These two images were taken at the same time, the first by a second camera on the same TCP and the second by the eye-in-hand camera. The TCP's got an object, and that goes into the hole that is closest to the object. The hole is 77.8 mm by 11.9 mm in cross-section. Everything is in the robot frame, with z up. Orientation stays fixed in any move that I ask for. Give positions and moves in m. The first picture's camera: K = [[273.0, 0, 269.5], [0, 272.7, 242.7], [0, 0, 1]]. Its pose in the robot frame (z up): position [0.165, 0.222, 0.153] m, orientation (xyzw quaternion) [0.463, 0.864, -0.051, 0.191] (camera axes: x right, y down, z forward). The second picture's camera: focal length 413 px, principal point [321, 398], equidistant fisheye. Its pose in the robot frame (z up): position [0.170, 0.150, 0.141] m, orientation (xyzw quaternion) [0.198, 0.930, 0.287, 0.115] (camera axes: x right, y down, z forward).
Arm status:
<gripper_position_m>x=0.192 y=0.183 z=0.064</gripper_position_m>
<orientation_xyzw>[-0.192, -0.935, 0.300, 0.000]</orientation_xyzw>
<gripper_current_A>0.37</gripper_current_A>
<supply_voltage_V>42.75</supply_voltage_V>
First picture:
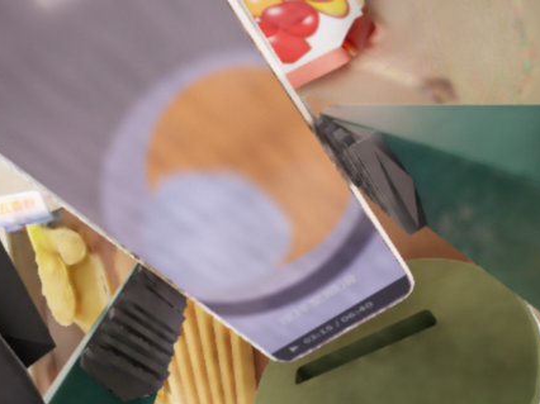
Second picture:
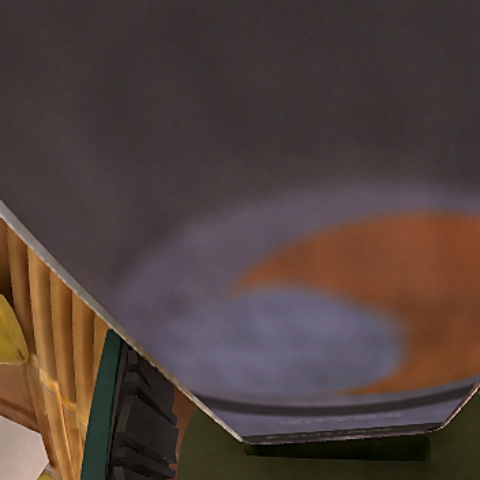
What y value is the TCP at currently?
0.183

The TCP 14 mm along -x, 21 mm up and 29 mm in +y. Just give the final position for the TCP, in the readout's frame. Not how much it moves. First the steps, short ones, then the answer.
Now at x=0.192 y=0.183 z=0.064
Move by x=-0.014 y=0.029 z=0.021
x: 0.192 - 0.014 = 0.178
y: 0.183 + 0.029 = 0.212
z: 0.064 + 0.021 = 0.085
Answer: x=0.178 y=0.212 z=0.085
